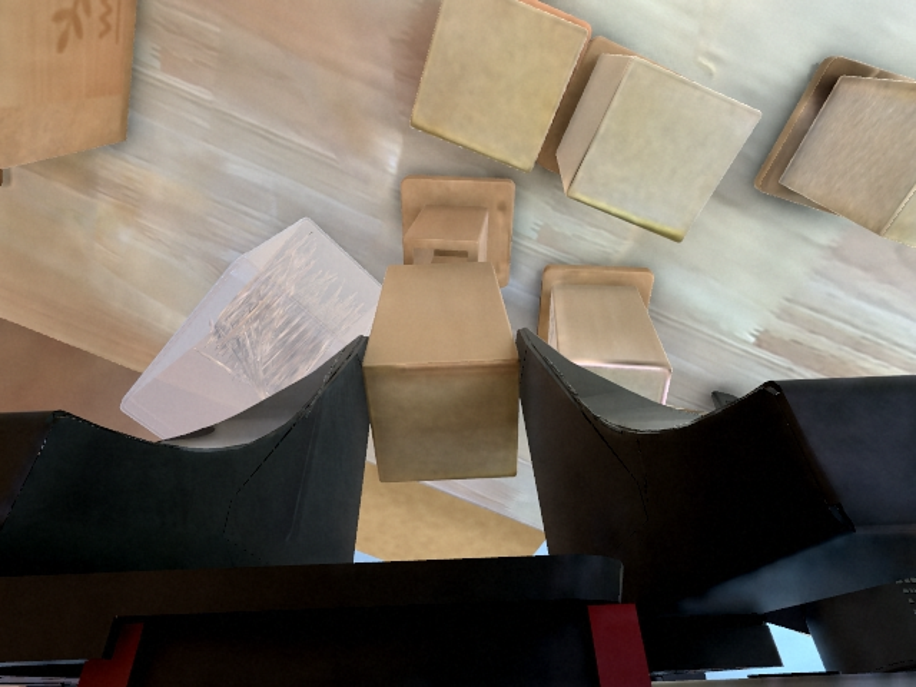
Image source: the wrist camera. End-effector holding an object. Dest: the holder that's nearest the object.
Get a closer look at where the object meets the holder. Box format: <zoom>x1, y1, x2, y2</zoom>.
<zoom>270, 190, 610, 530</zoom>
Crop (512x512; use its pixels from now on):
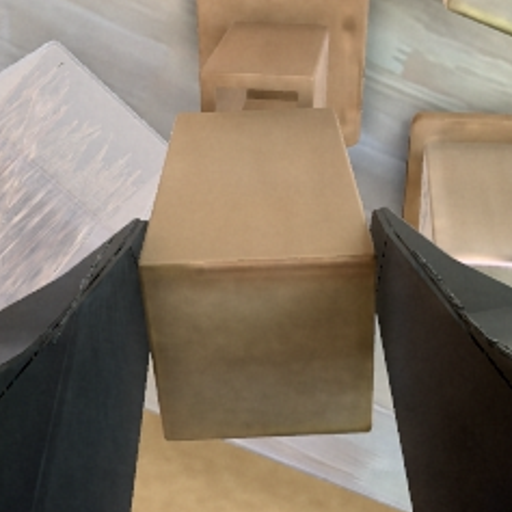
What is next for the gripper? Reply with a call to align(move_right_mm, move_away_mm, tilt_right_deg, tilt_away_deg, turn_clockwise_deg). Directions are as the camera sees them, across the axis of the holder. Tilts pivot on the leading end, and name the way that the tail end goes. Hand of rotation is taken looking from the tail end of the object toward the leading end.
align(-6.0, -12.1, -8, 5, 3)
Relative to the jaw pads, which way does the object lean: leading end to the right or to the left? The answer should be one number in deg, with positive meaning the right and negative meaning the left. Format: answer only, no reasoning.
-1
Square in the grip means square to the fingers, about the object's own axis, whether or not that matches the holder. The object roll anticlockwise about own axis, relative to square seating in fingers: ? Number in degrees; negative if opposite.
0
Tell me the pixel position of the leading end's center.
[259, 182]
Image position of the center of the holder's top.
[256, 127]
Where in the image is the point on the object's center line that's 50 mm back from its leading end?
[262, 278]
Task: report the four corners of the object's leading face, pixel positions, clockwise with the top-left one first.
[175, 113], [335, 105], [335, 245], [190, 253]
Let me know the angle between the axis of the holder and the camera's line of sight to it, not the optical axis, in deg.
24 degrees
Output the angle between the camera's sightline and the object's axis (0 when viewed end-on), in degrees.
25 degrees
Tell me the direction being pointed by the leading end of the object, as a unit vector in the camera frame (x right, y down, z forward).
[-0.04, -0.47, 0.88]
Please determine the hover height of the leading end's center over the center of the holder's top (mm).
7.0 mm
